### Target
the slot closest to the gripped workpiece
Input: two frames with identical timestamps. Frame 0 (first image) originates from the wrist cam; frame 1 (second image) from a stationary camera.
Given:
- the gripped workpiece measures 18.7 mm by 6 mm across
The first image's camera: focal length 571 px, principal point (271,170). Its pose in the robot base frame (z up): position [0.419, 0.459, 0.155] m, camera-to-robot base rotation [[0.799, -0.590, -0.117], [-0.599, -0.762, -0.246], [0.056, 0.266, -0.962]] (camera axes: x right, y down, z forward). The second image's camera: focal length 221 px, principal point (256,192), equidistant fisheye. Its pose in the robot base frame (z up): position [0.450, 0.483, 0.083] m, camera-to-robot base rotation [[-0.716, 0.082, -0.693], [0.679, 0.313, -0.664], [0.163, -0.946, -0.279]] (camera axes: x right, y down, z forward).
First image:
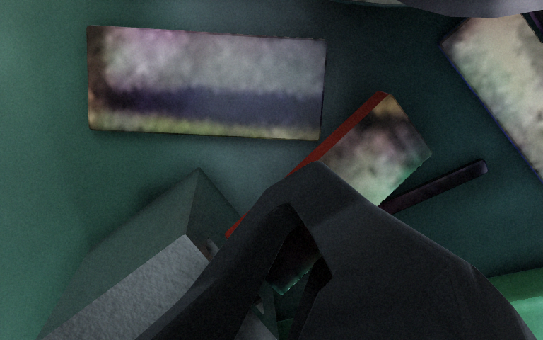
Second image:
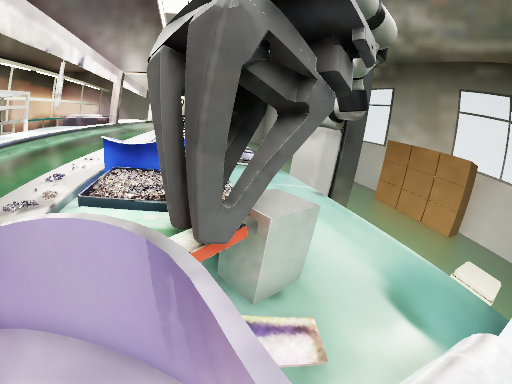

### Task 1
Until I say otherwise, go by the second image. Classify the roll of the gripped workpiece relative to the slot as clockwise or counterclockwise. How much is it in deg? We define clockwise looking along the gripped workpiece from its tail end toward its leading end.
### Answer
10° counterclockwise
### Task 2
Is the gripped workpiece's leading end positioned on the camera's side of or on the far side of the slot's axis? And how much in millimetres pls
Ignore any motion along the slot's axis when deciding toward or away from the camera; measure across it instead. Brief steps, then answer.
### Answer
The second image: leading end at (234,225), slot at (242,220)
The first image: leading end at (252,266), slot at (235,275)
Let g be the gap along the axis, d the offset away from the second image's camera, and s the offset downward in the second image
s ≈ 1.6 mm
In the second image it looks 4.5 mm out along the axis: 0.77 g + 0.63 d - 0.01 s = 4.5
In the first image it looks 0.4 mm across the axis (down is positive): 0.6 d - 0.8 s = 0.4
Solving: g = 3.6 mm, d = 2.8 mm
Answer: 2.8 mm to the far side
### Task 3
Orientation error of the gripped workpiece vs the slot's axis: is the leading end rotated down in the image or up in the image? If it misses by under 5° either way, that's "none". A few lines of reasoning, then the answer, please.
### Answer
Leading end at (234,225)
20 mm back along its center line: (197,242)
If it were straight, that would be at (195,233)
The difference has a component of 9.0 px down in the image
At about 2.44 px/mm, that's 9.0 / 2.44 = 3.7 mm
Its tail end leans asin(3.7 / 20) = 11° that way, so its leading end points up in the image
Answer: Up
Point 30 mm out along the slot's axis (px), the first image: (348,194)
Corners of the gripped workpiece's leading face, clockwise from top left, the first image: (222,234), (274,284), (282,297), (228,245)
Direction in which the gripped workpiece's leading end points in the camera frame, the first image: [-0.73, 0.68, -0.03]
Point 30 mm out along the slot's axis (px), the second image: (183,232)
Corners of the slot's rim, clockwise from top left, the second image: (230,205), (258,221), (256,235), (229,218)
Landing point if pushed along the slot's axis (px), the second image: (239,224)
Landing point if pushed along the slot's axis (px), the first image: (240,275)
